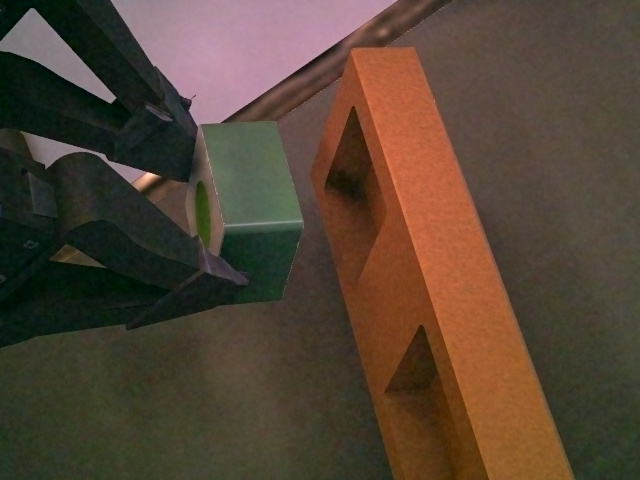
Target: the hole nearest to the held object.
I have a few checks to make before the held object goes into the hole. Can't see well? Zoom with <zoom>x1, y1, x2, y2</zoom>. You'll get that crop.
<zoom>140, 10, 520, 390</zoom>
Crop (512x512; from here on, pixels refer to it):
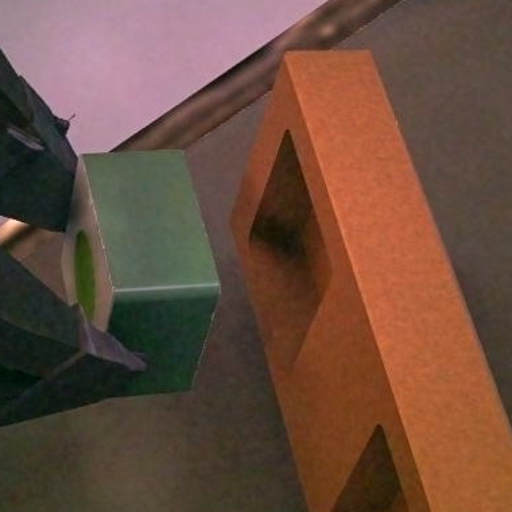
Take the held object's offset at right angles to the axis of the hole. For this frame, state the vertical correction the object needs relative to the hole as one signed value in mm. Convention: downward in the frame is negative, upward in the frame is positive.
+2.5 mm
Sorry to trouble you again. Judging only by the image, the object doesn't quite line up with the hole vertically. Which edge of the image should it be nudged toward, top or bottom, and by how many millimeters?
Top, 2.5 mm
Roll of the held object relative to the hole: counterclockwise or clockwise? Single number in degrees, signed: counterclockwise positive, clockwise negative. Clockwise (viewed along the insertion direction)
0
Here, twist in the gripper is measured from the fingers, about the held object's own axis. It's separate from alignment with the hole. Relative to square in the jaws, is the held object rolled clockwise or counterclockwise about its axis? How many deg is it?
Clockwise, 1°
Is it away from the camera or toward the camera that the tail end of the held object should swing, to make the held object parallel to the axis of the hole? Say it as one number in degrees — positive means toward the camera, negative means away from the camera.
1
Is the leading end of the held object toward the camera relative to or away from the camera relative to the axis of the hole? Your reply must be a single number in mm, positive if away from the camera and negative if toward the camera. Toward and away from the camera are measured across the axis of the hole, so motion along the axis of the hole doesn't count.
2.6
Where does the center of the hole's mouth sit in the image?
x=287, y=254
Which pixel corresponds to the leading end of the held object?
x=186, y=271
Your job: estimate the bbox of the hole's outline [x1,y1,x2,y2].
[246, 124, 334, 381]
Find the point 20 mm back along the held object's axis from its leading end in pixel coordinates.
x=91, y=278
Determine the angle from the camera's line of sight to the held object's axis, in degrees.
75°
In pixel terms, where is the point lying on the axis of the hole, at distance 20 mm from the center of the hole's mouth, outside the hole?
x=195, y=258
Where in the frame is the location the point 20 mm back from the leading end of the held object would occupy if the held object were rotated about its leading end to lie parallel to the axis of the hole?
x=91, y=276
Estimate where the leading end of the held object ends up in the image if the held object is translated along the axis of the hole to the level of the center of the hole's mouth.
x=283, y=266
